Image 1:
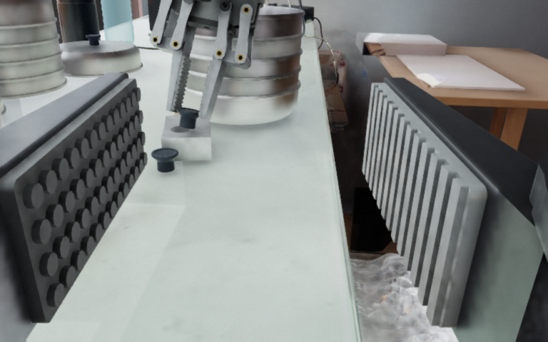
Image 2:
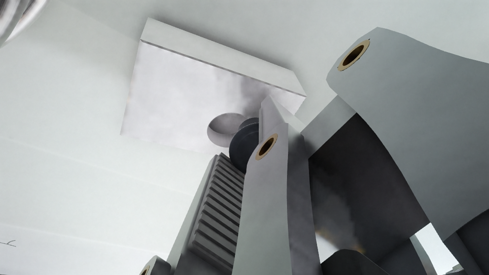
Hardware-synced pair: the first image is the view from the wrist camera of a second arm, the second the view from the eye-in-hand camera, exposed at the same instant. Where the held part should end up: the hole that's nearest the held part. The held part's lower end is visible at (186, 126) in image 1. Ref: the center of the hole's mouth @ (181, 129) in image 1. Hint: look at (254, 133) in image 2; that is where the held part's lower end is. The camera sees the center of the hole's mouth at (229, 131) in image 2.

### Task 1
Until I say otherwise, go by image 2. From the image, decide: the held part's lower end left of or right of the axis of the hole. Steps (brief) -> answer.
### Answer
Leading end at (254, 133), hole at (229, 131)
Gap along the axis ≈ 5.4 mm
Pushed straight in, it lands at (252, 125)
Its miss has a component of 23.6 px right
Scale that way ≈ 2.12 px/mm
Offset = 23.6 / 2.12 = 11.1 mm
Answer: right
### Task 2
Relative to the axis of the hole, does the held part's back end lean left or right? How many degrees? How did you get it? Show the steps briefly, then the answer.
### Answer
Leading end at (254, 133)
10 mm back along its center line: (257, 143)
If it were straight, that would be at (258, 148)
The difference has a component of 0.3 px left
At about 2.33 px/mm, that's 0.3 / 2.33 = 0.1 mm
Its back end leans asin(0.1 / 10) = 1° that way, so its leading end points right
Answer: left, 1°
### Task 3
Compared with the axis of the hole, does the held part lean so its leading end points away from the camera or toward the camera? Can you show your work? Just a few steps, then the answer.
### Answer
Leading end at (254, 133)
10 mm back along its center line: (257, 143)
If it were straight, that would be at (258, 148)
The difference has a component of 4.1 px toward the camera
At about 1.67 px/mm, that's 4.1 / 1.67 = 2.5 mm
Its back end leans asin(2.5 / 10) = 14° that way, so its leading end points away from the camera
Answer: away
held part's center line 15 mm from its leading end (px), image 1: (189, 112)
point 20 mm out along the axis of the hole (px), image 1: (180, 110)
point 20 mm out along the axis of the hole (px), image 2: (234, 161)
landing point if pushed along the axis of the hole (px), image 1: (187, 132)
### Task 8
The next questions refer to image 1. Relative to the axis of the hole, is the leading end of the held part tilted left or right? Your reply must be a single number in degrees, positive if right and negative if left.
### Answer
-12
